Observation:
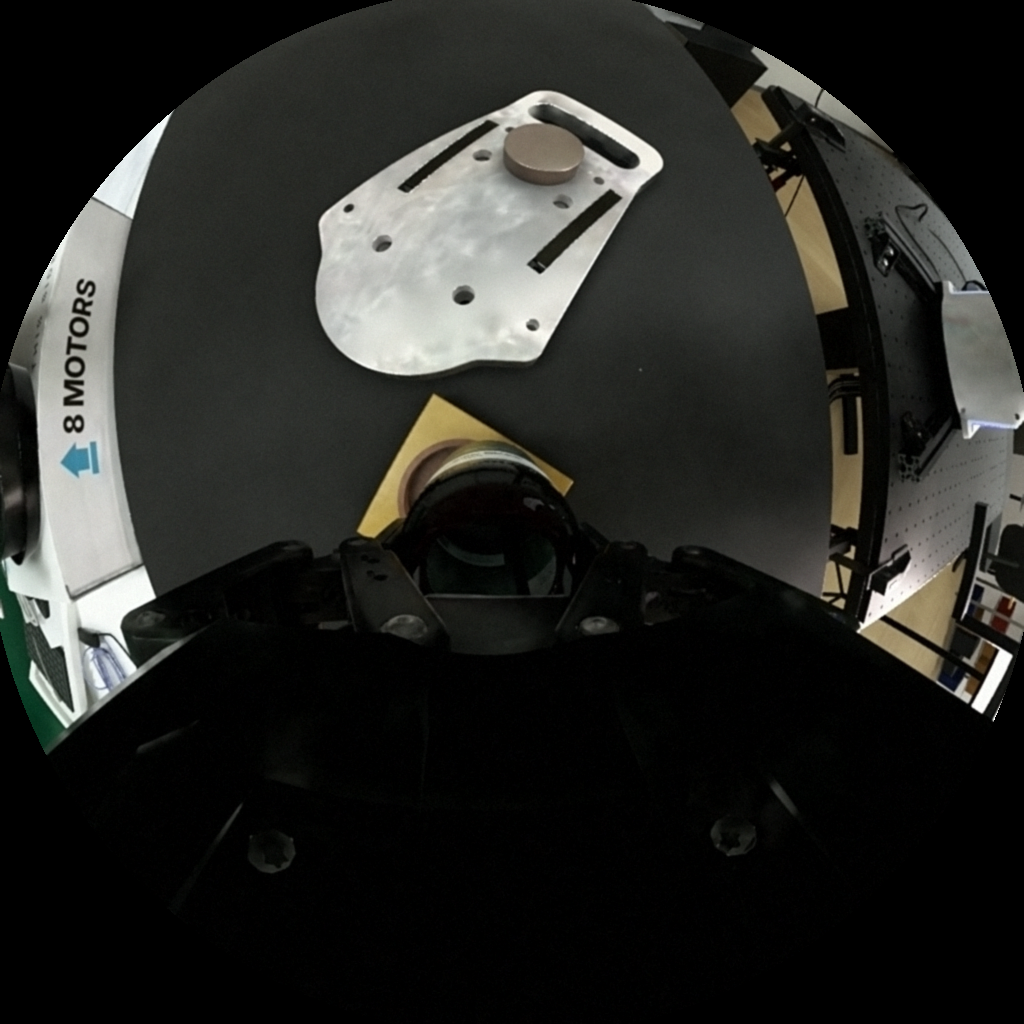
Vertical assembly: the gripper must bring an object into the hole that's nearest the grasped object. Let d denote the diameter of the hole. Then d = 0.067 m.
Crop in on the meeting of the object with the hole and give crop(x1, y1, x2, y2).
crop(330, 400, 590, 660)
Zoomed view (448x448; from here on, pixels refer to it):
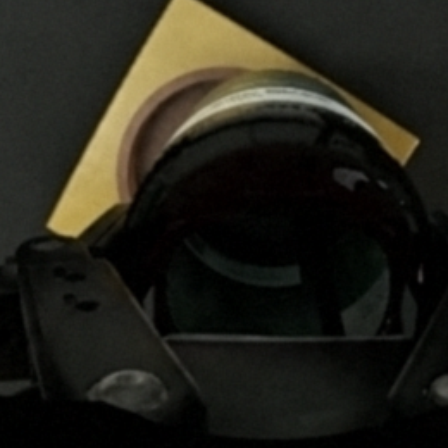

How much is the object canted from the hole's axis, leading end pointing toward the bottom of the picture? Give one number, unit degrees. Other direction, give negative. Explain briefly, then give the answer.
Leading end at (273, 164)
50 mm back along its center line: (275, 212)
If it were straight, that would be at (273, 197)
The difference has a component of 15.5 px toward the bottom of the picture
At about 3.88 px/mm, that's 15.5 / 3.88 = 4.0 mm
Its tail end leans asin(4.0 / 50) = 5° that way, so its leading end points toward the top of the picture
Final answer: -5

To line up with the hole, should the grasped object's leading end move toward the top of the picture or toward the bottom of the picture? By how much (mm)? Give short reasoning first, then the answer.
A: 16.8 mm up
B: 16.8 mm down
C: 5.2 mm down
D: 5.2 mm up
Leading end at (273, 164), hole at (224, 178)
Gap along the axis ≈ 4.6 mm
Pushed straight in, it lands at (273, 162)
Its miss has a component of 15.1 px toward the top of the picture
Scale that way ≈ 2.92 px/mm
Offset = 15.1 / 2.92 = 5.2 mm
Final answer: C

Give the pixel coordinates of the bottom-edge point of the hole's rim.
(227, 272)

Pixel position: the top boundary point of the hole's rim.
(222, 78)

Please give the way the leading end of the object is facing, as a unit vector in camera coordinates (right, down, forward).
[-0.07, -0.29, 0.96]
